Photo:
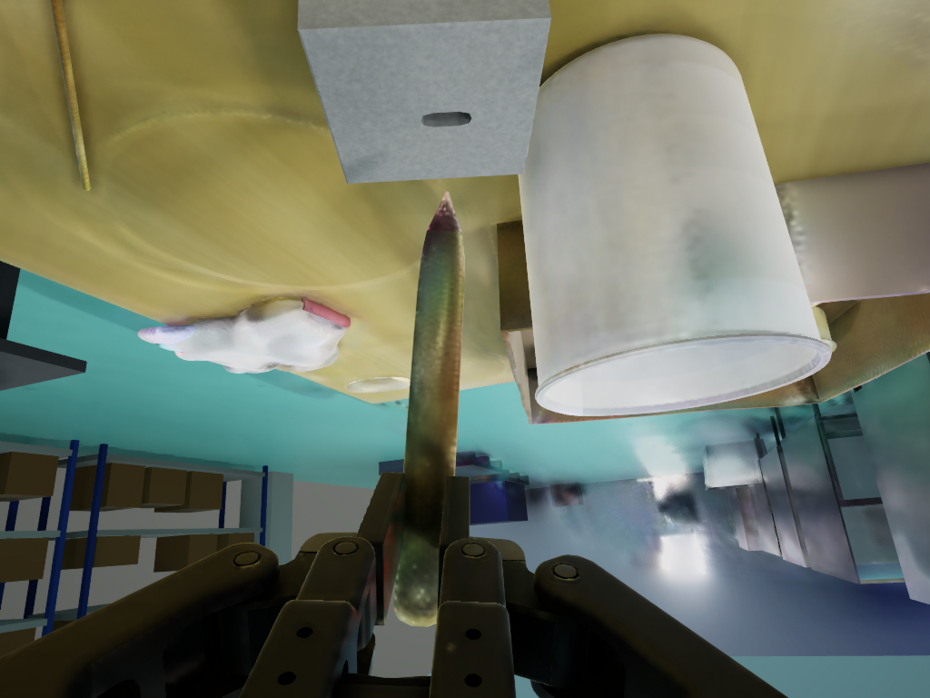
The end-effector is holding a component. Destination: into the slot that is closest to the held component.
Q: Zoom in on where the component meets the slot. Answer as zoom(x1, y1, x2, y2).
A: zoom(300, 80, 590, 370)
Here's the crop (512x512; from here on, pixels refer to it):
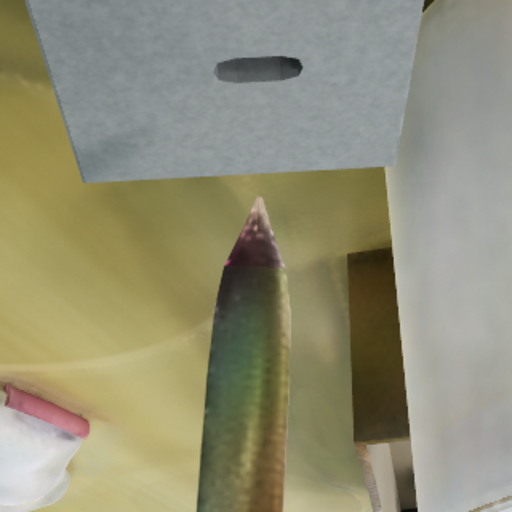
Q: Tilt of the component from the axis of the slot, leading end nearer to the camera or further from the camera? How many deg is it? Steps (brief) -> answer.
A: If it were straight, the component would be seen about 56° from end-on
It's seen about 60° from end-on
Its rear end leans 60 - 56 = 4° further from the camera, so its leading end points nearer to the camera
Answer: Nearer, 4°
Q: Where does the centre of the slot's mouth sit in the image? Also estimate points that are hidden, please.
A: [258, 69]
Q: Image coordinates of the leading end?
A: [259, 196]
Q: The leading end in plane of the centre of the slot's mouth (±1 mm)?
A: No
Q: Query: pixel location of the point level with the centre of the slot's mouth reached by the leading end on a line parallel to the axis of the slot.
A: [250, 69]
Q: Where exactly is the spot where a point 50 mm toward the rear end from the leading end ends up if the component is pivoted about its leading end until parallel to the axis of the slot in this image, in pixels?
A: [276, 441]
